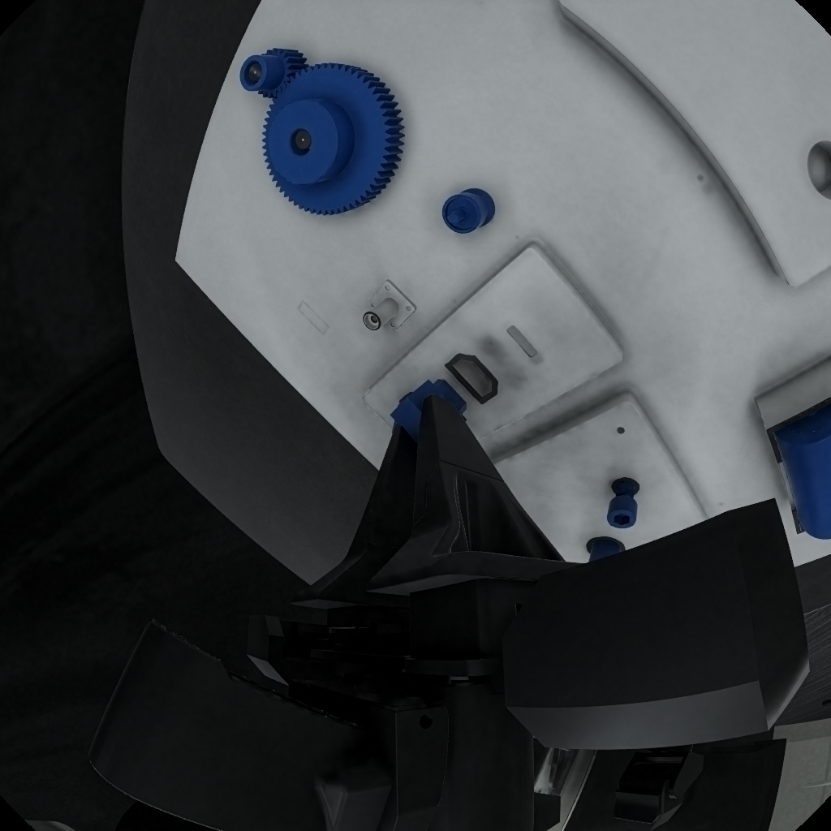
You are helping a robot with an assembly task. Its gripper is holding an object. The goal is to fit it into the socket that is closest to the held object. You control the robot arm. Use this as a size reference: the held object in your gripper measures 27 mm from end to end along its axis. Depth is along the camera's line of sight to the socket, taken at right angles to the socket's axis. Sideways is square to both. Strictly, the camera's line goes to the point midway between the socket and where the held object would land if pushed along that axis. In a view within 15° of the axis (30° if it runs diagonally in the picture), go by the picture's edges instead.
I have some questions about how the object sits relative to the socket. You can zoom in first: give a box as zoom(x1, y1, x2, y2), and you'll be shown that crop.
zoom(370, 310, 530, 470)
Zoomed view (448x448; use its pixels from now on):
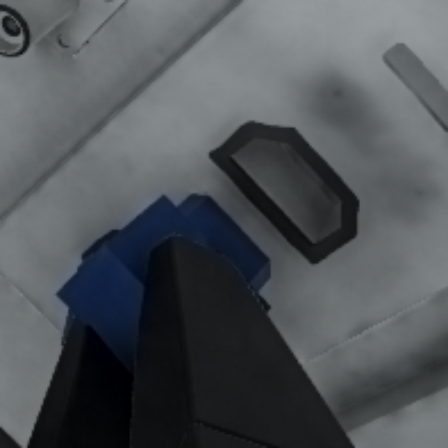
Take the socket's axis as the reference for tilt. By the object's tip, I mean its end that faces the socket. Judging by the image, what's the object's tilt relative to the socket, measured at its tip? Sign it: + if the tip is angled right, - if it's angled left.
6°
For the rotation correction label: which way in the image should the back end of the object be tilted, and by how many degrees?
Right, 6°
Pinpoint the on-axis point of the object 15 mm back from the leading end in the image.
(177, 289)
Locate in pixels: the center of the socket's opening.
(292, 188)
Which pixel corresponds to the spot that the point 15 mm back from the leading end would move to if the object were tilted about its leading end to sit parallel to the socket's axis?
(180, 304)
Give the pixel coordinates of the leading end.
(223, 242)
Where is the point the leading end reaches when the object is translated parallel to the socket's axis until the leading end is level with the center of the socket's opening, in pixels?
(245, 210)
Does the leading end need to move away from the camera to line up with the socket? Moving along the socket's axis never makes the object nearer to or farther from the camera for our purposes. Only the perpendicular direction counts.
No
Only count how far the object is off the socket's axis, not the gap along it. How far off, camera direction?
9 mm too far from the camera.
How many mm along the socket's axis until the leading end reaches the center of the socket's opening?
8 mm
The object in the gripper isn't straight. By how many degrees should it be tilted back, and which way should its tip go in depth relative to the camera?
8°, tip toward the camera
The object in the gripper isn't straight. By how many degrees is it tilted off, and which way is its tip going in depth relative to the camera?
8°, tip away from the camera
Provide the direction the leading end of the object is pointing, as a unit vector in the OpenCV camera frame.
[0.48, -0.45, 0.75]
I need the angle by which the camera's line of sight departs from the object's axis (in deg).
36
